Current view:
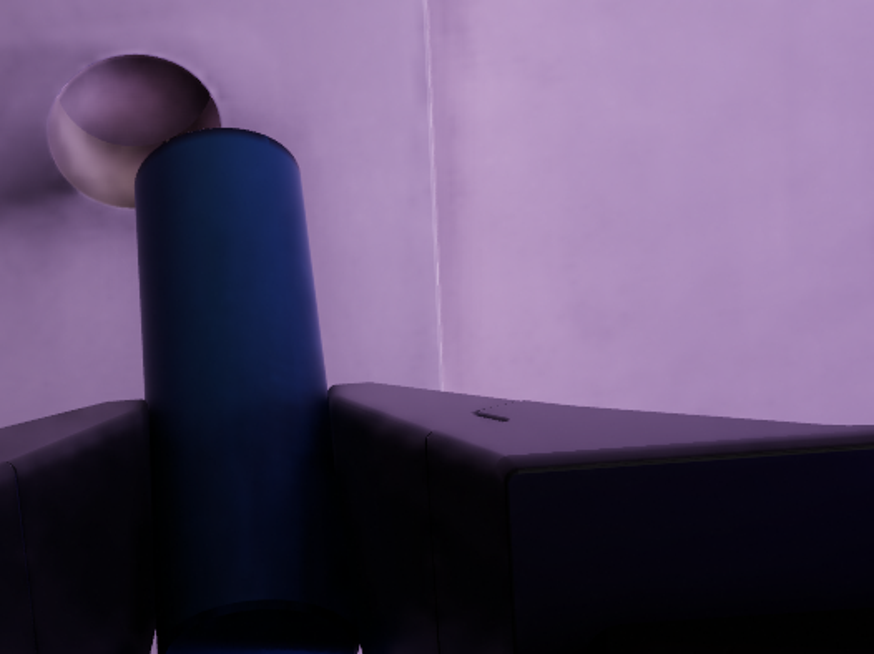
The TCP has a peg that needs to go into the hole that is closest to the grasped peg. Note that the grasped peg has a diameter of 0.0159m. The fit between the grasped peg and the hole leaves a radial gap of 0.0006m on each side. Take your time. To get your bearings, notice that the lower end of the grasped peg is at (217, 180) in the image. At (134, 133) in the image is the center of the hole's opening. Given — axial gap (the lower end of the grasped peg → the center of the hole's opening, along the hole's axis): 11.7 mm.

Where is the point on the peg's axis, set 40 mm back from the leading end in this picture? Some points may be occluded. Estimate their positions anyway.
(249, 550)
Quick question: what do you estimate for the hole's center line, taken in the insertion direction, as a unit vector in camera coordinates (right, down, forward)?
[-0.02, -0.43, 0.90]
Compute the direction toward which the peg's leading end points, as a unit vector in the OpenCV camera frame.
[-0.05, -0.71, 0.70]
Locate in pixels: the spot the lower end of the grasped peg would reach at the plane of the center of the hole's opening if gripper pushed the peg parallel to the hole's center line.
(212, 124)
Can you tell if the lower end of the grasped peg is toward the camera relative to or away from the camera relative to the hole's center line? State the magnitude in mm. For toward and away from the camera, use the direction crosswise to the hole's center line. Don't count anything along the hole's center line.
toward, 0.6 mm
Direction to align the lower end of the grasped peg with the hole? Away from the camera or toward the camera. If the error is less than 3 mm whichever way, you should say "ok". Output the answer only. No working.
ok
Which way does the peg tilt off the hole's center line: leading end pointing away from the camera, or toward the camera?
toward
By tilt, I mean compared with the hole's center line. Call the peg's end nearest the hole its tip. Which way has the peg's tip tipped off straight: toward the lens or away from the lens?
Toward the lens, by 20°.
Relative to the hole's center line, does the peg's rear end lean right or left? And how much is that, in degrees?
right, 1°
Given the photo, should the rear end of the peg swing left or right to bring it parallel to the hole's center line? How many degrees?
left, 1°
